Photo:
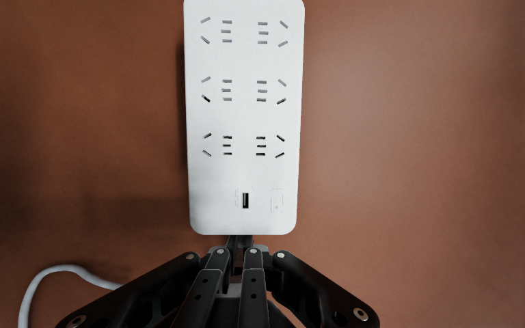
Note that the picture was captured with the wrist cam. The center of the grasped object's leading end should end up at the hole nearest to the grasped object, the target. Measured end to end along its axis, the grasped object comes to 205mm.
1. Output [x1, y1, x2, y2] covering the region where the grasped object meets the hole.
[190, 200, 290, 300]
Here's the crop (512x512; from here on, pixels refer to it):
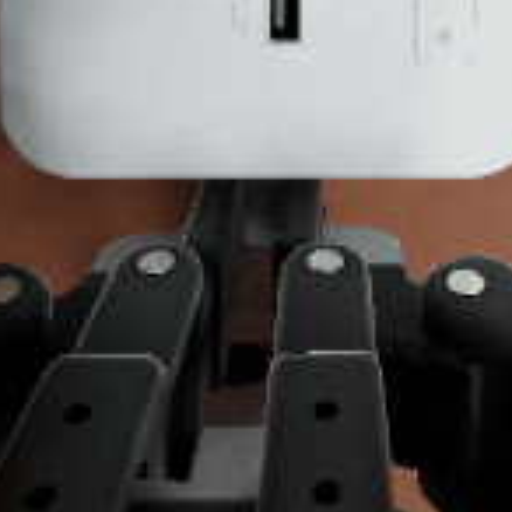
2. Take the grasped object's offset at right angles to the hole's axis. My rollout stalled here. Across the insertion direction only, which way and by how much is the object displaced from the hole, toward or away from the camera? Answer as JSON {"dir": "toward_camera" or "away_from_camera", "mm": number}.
{"dir": "away_from_camera", "mm": 4.5}
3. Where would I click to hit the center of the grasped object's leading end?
(266, 232)
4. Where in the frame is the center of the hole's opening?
(238, 363)
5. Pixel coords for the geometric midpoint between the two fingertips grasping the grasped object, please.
(269, 188)
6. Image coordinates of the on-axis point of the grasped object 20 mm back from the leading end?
(266, 127)
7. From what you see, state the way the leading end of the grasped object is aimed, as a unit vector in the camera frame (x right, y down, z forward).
[-0.02, 0.99, 0.11]
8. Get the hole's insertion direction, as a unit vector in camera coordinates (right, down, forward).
[-0.03, 0.99, 0.10]
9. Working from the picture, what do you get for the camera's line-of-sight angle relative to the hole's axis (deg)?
50.3
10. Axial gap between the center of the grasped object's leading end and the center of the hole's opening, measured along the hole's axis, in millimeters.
21.3 mm
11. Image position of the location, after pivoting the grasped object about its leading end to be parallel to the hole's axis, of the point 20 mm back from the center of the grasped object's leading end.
(268, 126)
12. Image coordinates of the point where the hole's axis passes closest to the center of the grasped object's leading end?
(240, 249)
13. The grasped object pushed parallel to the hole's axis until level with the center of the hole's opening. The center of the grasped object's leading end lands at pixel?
(263, 342)
